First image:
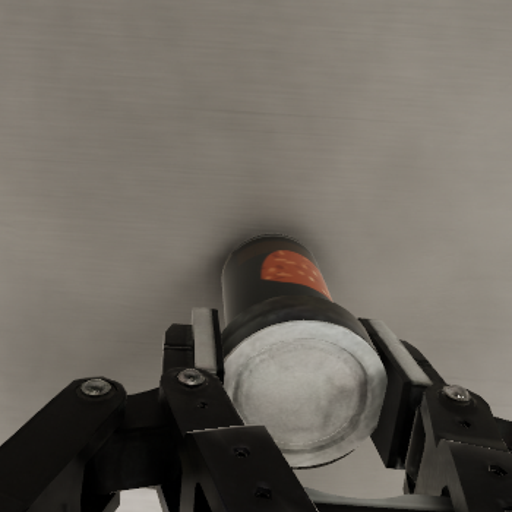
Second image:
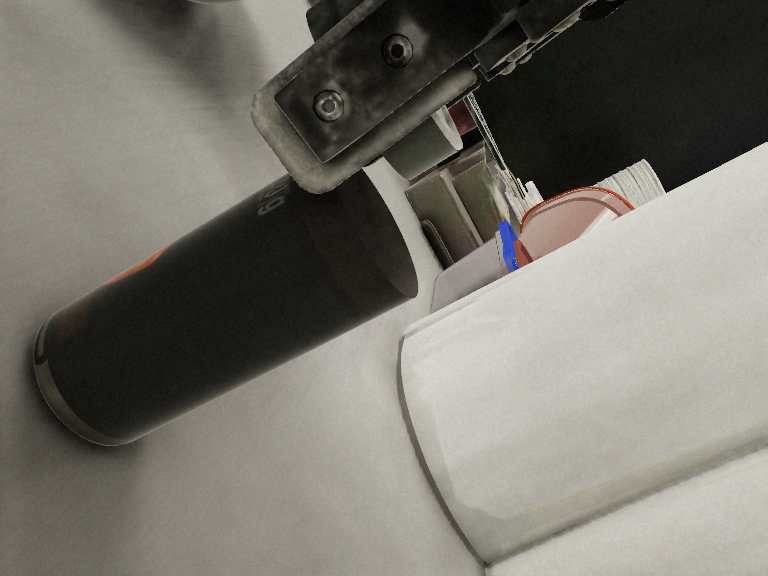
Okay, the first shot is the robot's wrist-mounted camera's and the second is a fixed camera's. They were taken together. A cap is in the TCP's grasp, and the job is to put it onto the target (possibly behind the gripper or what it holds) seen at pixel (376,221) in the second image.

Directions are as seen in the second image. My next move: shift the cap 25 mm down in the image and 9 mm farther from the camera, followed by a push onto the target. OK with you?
Yes. It's already straight, so go ahead.
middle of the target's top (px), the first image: x=303, y=415
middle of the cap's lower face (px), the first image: x=291, y=367
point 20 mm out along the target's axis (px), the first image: x=315, y=467
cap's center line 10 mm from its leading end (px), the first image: x=298, y=391
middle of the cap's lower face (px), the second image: x=362, y=96
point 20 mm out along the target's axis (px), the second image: x=451, y=180
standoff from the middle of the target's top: 13 mm
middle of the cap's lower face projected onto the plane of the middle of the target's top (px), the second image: x=311, y=128
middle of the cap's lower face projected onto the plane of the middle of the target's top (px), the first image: x=284, y=338
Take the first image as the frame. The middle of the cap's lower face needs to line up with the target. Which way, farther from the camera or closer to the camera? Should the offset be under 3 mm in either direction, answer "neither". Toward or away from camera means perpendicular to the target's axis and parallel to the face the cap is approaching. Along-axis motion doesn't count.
farther
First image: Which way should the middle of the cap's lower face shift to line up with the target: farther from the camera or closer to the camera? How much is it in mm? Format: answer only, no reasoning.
farther, 27 mm
